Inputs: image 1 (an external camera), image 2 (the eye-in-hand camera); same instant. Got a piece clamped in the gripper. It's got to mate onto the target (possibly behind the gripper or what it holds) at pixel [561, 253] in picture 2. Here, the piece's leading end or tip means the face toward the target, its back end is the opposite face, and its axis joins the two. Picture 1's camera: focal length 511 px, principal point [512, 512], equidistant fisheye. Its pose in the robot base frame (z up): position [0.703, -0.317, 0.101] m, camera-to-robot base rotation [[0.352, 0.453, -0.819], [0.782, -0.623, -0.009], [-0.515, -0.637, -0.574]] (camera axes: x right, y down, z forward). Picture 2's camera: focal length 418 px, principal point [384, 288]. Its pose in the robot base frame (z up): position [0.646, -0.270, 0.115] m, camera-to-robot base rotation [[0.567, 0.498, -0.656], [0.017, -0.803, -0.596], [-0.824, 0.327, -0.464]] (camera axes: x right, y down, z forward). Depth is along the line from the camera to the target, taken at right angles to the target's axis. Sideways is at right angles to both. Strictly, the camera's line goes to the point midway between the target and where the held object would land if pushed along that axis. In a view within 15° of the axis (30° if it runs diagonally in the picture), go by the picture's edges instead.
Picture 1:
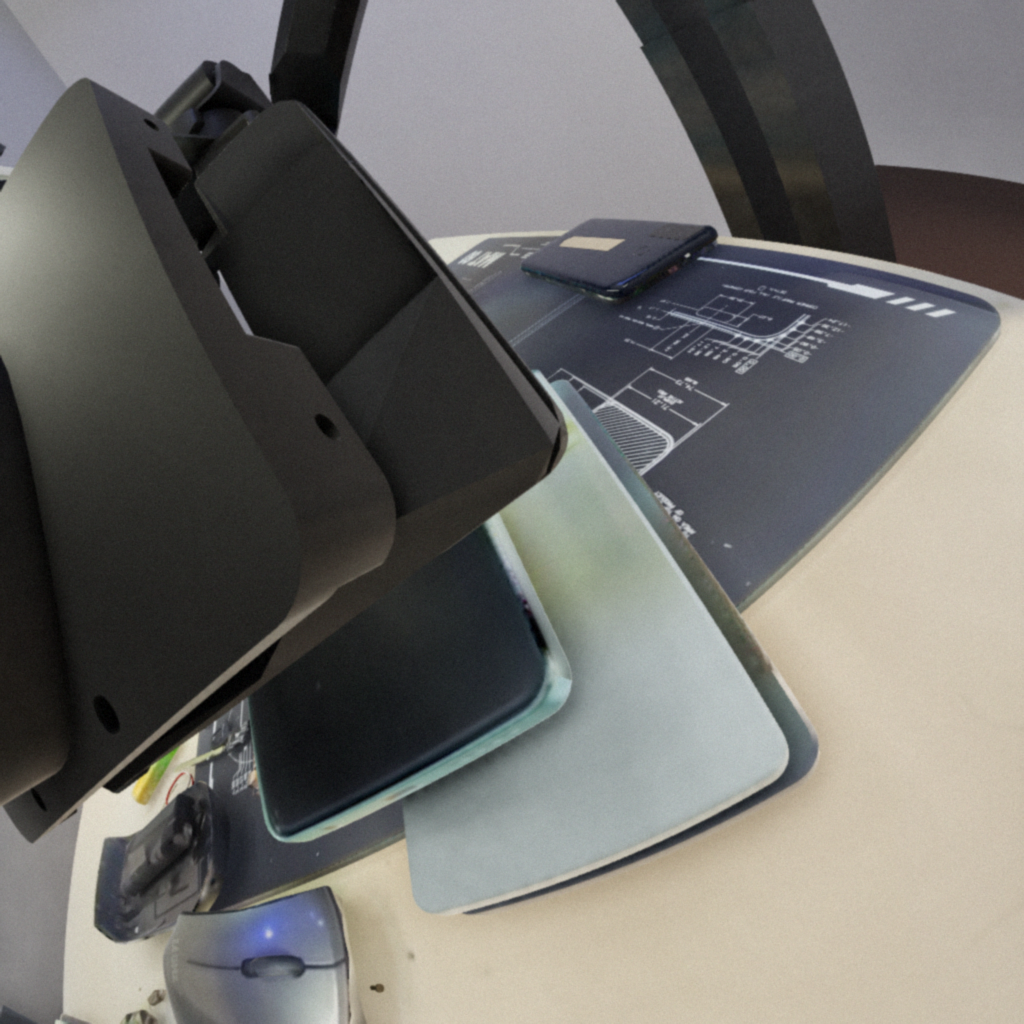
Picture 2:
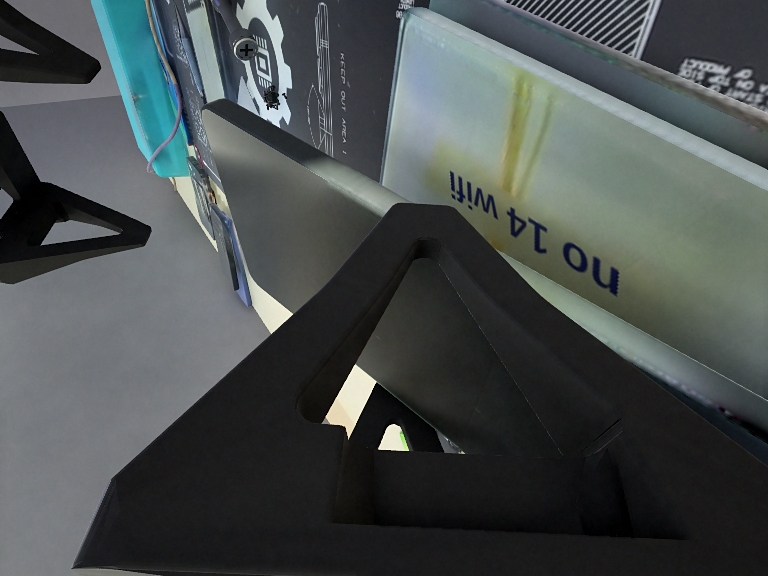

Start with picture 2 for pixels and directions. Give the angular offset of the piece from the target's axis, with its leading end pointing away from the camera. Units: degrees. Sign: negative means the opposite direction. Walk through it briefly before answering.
Leading end at [416, 314]
10 mm back along its center line: [395, 333]
If it were straight, that would be at [389, 326]
The difference has a component of 0.9 px towards the camera
At about 1.51 px/mm, that's 0.9 / 1.51 = 0.6 mm
Its back end leans asin(0.6 / 10) = 3° that way, so its leading end points away from the camera
So: +3
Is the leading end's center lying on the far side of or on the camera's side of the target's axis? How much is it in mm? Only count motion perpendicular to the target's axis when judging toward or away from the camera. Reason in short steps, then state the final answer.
Picture 2: leading end at [416, 314], target at [561, 253]
Picture 1: leading end at [343, 496], target at [494, 545]
Let g be the gap along the axis, d the offset away from picture 2's camera, and s the offset downward in picture 2
s ≈ -1.3 mm
In picture 2 it looks 44.5 mm out along the axis: 0.64 g + 0.77 d + 0.01 s = 44.5
In picture 1 it looks -22.4 mm across the axis (right is positive): -0.68 d - 0.73 s = -22.4
Solving: g = 28.2 mm, d = 34.3 mm
So: 34.3 mm to the far side
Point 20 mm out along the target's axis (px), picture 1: [450, 495]
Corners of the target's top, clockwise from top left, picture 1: [386, 466], [536, 365], [801, 760], [410, 917]
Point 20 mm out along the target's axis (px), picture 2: [509, 276]
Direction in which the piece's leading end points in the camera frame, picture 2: [0.65, -0.55, 0.52]
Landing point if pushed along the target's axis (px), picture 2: [481, 284]
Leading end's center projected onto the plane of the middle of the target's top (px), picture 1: [406, 556]
